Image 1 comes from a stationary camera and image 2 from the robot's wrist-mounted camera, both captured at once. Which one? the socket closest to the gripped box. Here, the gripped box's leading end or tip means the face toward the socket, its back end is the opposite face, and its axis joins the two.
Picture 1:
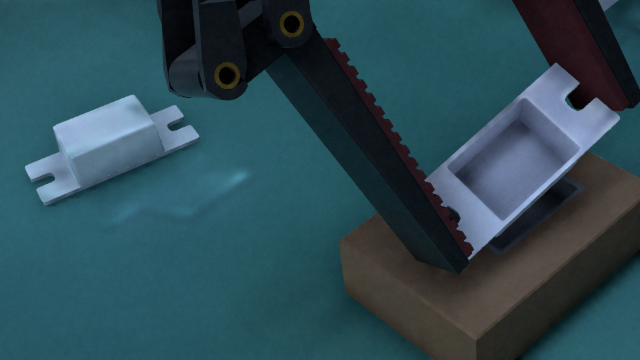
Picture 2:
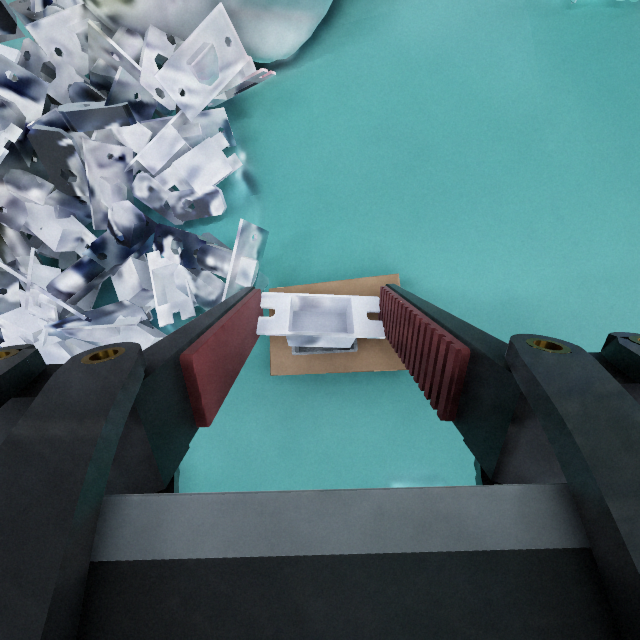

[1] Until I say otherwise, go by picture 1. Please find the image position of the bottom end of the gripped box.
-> (506, 175)
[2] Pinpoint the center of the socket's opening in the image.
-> (507, 198)
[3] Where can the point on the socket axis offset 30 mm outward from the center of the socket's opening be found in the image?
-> (509, 120)
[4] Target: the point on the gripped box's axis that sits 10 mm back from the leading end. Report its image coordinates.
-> (511, 163)
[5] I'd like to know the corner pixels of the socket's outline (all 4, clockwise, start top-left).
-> (436, 209), (513, 152), (578, 188), (501, 250)
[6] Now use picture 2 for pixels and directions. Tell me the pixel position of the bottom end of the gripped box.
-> (319, 328)
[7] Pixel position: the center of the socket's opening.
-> (322, 329)
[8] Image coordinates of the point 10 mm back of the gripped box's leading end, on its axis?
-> (320, 318)
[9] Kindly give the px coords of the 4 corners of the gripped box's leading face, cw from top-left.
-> (290, 310), (347, 312), (350, 348), (287, 346)
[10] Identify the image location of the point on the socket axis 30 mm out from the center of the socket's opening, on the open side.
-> (310, 322)
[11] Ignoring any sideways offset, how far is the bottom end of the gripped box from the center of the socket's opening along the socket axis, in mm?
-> 9 mm
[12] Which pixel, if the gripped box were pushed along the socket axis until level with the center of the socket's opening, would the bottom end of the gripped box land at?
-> (322, 330)
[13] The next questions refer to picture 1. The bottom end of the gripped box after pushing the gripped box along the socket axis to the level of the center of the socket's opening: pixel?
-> (506, 197)
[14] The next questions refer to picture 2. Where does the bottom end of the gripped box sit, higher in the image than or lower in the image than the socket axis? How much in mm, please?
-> 1 mm lower
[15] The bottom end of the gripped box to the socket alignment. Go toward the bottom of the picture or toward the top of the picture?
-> Up
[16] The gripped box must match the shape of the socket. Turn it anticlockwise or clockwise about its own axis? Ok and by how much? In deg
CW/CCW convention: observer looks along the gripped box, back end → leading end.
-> 1 degree anticlockwise
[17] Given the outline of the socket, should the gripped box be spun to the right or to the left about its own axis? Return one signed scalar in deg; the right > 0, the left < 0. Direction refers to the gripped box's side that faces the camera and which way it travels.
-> 1
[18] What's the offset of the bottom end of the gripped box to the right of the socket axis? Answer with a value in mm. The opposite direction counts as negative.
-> 0
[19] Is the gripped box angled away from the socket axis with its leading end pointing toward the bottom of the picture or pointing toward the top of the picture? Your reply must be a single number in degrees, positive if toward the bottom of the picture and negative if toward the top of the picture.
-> 24
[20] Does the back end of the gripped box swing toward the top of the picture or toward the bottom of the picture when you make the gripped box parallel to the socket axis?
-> Down
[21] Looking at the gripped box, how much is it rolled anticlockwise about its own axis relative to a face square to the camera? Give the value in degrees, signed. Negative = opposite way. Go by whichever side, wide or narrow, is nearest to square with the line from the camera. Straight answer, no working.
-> 6
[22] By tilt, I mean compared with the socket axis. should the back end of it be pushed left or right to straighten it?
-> left
